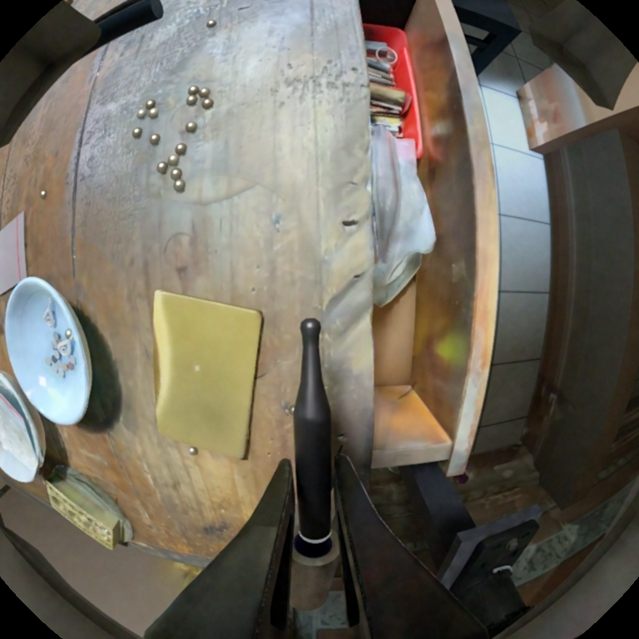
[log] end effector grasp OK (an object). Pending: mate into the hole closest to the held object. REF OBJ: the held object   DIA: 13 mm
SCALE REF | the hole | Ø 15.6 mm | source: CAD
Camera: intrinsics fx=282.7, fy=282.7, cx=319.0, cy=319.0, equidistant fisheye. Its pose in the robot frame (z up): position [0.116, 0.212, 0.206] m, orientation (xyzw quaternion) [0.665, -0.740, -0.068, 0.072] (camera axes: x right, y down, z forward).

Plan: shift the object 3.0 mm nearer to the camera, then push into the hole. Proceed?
No. That move goes the wrong way. Swing the object's back end 6 degrees to the right and 7 degrees nearer to the camera, pivoting on its leading end. Move the object 3.0 mm further from the camera. Then guide it straight in.
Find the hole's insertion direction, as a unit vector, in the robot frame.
[-0.98, 0.19, 0.00]
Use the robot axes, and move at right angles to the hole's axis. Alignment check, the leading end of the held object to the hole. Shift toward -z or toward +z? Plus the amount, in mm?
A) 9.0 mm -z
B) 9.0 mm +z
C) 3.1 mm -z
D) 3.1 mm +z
C
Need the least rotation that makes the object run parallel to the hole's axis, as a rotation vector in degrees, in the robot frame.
[-2, -8, -5]
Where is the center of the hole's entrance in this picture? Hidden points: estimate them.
(312, 543)
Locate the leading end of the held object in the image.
(315, 535)
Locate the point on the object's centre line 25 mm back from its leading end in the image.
(314, 491)
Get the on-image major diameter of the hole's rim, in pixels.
35
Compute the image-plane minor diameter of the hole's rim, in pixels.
26
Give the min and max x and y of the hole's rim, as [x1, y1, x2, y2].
[295, 530, 330, 556]
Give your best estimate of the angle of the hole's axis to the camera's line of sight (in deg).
34
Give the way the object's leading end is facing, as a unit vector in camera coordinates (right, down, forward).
[0.01, 1.00, 0.06]
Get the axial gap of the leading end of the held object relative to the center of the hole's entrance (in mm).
11.5
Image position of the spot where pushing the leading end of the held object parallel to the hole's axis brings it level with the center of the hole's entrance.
(313, 548)
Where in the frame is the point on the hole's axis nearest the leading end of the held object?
(314, 529)
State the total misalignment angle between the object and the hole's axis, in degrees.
10
